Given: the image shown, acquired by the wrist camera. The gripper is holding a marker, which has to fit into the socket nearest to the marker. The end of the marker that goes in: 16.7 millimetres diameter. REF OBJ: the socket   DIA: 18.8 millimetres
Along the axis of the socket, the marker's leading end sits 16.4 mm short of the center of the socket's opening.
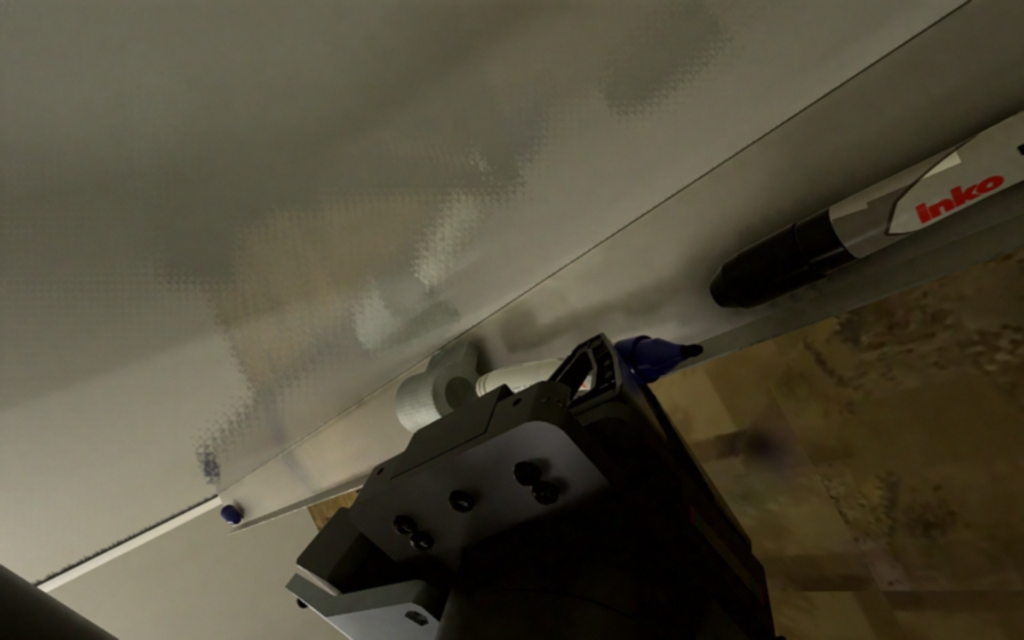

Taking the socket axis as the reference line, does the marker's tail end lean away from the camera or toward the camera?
toward

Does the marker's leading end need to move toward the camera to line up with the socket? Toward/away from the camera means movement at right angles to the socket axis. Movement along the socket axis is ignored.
yes

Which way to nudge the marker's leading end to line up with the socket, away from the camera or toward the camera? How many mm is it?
toward, 5 mm

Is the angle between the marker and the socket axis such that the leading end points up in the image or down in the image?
up

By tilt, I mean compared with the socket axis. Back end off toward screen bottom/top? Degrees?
Toward screen bottom, 2°

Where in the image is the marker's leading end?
[486, 388]

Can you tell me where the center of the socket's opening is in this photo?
[460, 394]

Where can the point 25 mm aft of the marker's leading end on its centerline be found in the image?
[515, 382]

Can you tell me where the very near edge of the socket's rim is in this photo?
[445, 398]

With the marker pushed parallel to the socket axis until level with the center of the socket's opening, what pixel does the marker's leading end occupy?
[467, 392]

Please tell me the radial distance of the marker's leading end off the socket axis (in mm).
5 mm
